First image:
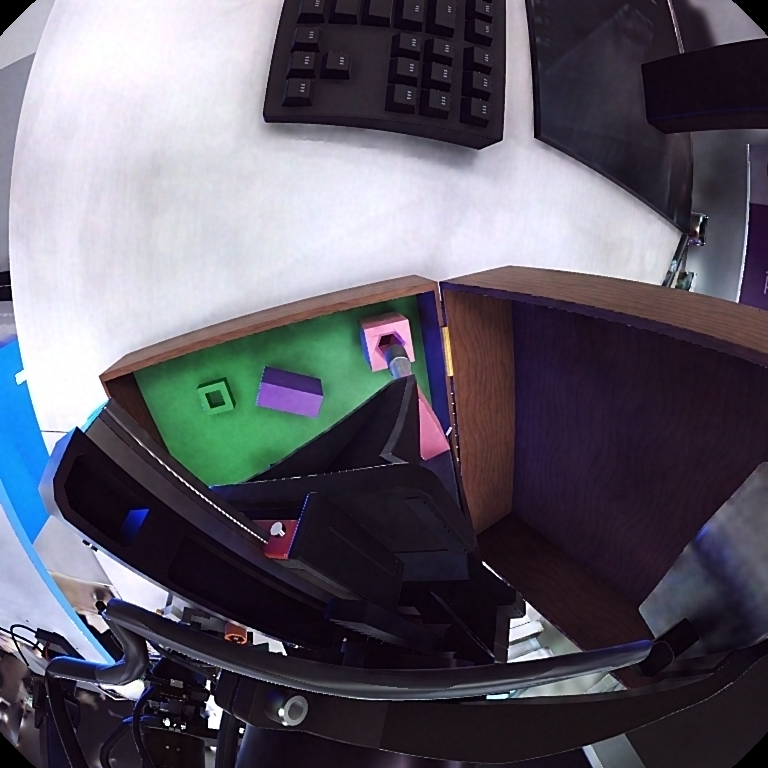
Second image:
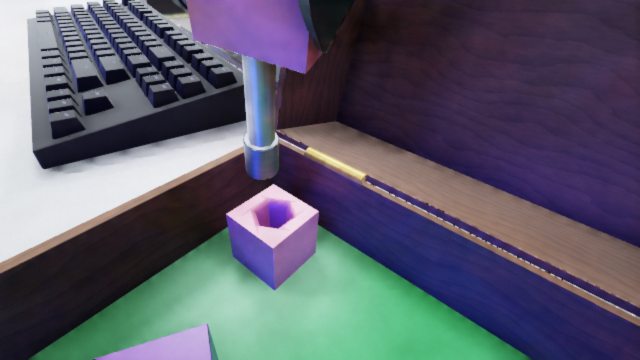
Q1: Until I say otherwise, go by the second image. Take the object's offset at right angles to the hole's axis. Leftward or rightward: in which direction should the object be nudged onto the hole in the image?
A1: Rightward
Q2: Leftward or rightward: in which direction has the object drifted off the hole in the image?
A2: Leftward
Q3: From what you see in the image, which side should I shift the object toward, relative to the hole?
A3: The right
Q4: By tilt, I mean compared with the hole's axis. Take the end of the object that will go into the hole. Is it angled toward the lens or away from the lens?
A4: Away from the lens
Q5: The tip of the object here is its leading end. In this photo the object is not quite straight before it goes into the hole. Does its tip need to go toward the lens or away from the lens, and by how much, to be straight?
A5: Toward the lens, 11°
